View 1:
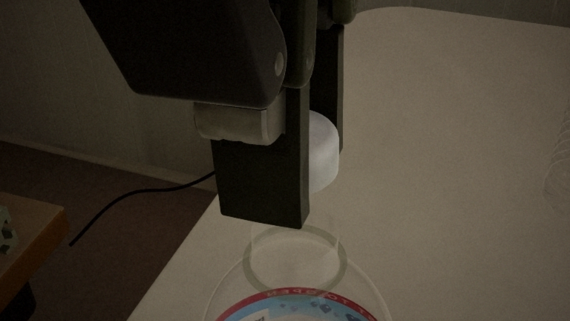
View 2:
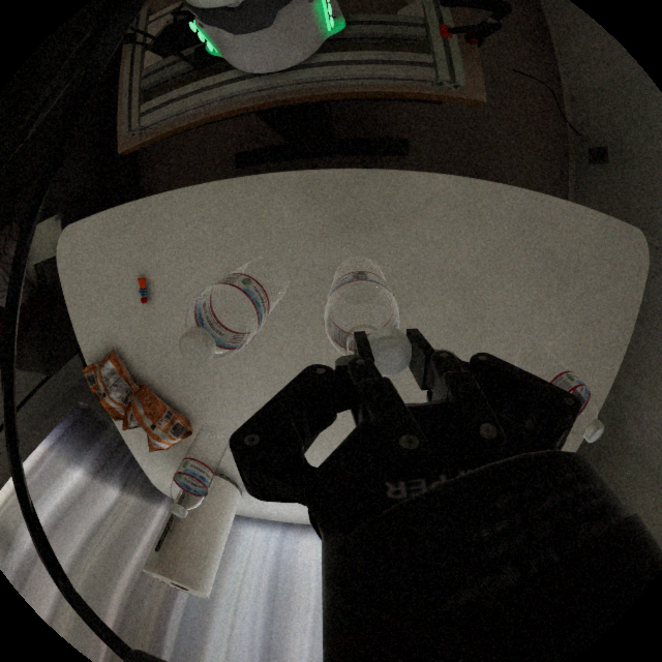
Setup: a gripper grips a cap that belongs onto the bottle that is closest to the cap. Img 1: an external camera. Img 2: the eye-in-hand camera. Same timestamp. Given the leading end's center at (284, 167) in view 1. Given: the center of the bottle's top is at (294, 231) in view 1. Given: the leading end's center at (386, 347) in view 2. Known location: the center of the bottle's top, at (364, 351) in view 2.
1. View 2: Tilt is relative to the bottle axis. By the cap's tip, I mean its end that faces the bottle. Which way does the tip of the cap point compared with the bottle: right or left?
Left

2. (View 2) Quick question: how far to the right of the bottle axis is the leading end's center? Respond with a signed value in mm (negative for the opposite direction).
13.9

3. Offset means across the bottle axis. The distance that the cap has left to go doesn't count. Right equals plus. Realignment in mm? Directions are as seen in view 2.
-13.9 mm

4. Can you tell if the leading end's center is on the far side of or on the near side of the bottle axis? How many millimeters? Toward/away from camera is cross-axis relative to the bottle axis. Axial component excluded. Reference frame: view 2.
5.0 mm to the near side
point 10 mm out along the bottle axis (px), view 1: (294, 201)
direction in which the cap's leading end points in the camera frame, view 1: [-0.01, 0.84, 0.54]
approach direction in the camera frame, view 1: [0.01, 0.80, 0.60]
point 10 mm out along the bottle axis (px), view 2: (365, 358)
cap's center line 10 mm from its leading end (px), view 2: (389, 355)
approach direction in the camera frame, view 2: [0.06, -0.42, 0.90]
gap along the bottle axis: 9.4 mm
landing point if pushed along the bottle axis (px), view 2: (384, 340)
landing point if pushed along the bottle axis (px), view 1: (284, 194)
